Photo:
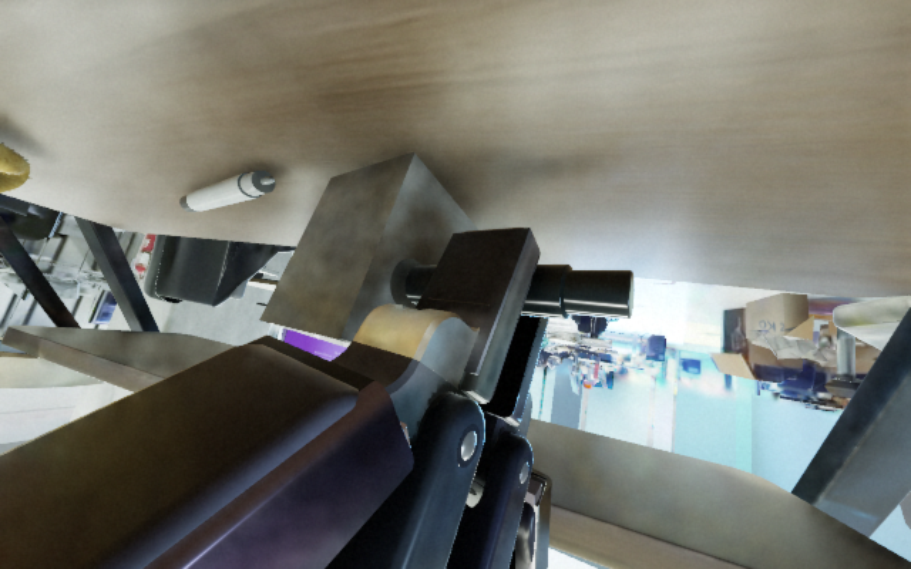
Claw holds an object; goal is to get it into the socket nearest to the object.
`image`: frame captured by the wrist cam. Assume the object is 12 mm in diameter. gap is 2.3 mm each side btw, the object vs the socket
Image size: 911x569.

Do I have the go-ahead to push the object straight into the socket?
Yes. It's lined up and straight, so slide it straight in.
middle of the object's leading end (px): [418, 285]
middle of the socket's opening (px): [409, 284]
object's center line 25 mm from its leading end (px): [489, 288]
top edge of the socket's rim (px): [411, 258]
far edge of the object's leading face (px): [431, 285]
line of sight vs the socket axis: 46°
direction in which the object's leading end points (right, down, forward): [-0.81, -0.03, 0.59]

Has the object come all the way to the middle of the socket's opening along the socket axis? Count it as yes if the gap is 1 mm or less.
no
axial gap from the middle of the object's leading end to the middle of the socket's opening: 0.51 cm
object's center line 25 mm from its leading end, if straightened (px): [490, 288]
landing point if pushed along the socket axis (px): [406, 284]
